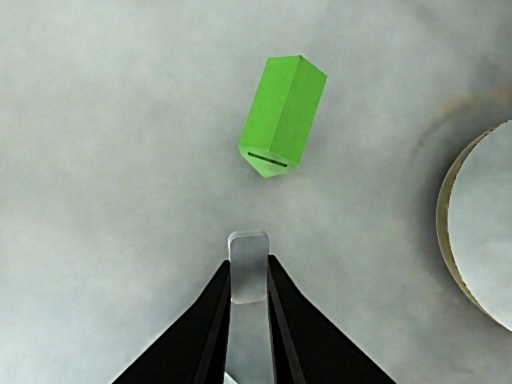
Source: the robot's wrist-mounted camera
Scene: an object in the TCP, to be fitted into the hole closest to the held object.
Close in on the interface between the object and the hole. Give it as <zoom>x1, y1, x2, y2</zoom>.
<zoom>160, 120, 400, 360</zoom>
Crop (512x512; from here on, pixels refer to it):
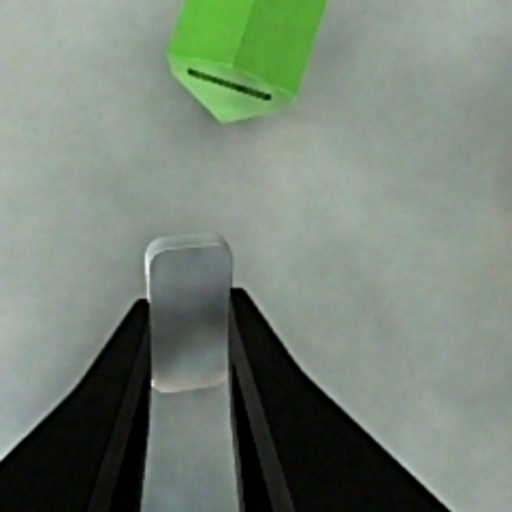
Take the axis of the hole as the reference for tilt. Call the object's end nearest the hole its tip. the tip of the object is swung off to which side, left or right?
left
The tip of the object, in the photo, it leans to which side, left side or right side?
left
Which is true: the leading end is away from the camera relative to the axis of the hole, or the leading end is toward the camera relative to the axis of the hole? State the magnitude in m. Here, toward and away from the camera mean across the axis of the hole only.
toward, 0.0002 m
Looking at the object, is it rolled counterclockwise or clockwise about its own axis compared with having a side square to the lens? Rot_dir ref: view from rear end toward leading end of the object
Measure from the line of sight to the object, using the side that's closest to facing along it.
clockwise
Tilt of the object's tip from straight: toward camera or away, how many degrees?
Toward, 23°
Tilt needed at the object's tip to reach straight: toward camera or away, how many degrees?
Away, 23°
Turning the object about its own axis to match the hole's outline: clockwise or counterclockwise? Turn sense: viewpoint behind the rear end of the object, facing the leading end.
counterclockwise
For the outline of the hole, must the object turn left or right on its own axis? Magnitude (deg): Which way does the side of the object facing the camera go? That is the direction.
left, 16°
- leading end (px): (189, 239)
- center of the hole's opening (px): (228, 84)
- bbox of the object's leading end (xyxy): [149, 230, 228, 249]
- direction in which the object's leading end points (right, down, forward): [0.01, -0.95, -0.32]
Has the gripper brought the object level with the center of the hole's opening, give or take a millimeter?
no
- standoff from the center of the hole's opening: 0.0330 m
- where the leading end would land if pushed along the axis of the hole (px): (239, 88)
